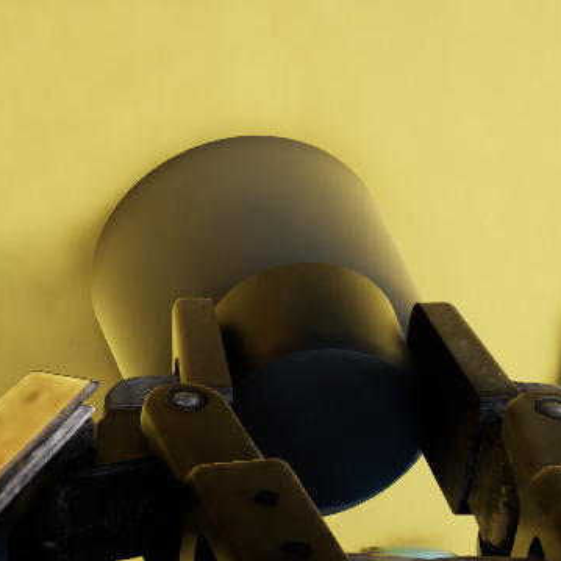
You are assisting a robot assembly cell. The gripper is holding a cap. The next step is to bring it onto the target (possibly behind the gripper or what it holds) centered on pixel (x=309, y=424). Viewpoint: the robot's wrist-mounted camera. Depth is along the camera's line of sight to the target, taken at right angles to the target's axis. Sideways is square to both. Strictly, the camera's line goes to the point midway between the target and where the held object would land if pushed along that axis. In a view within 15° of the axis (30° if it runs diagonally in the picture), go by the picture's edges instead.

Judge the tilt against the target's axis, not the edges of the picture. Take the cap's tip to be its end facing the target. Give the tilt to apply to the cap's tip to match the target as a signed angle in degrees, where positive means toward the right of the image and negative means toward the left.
-7°
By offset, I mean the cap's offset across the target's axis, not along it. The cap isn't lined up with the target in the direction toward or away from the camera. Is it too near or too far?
Too near
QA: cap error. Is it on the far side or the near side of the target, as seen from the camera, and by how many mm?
Near side, 25 mm
